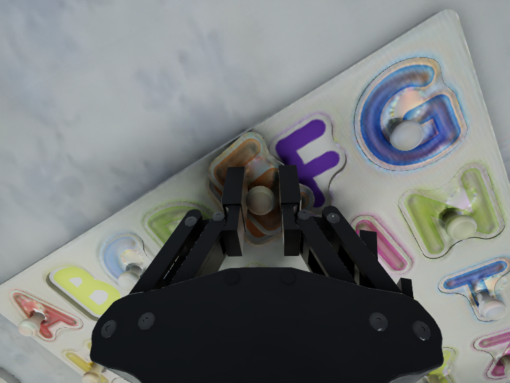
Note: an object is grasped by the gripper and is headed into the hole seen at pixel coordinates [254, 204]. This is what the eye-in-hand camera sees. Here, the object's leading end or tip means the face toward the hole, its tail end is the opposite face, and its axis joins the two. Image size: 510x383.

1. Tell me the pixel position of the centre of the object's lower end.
(261, 184)
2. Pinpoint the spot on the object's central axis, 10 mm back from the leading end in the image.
(260, 191)
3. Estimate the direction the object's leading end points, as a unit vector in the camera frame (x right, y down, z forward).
[0.06, -0.32, 0.95]
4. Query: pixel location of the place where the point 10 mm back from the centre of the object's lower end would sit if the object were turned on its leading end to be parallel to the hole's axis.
(260, 194)
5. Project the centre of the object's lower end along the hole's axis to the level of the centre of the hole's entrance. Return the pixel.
(262, 178)
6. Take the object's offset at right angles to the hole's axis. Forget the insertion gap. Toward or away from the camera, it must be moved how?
Away from the camera
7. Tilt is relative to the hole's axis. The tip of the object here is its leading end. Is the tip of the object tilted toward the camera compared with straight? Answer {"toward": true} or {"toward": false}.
{"toward": false}
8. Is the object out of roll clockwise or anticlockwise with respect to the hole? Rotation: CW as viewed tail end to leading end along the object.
anticlockwise
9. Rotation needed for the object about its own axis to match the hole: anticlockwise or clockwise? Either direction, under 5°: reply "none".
clockwise
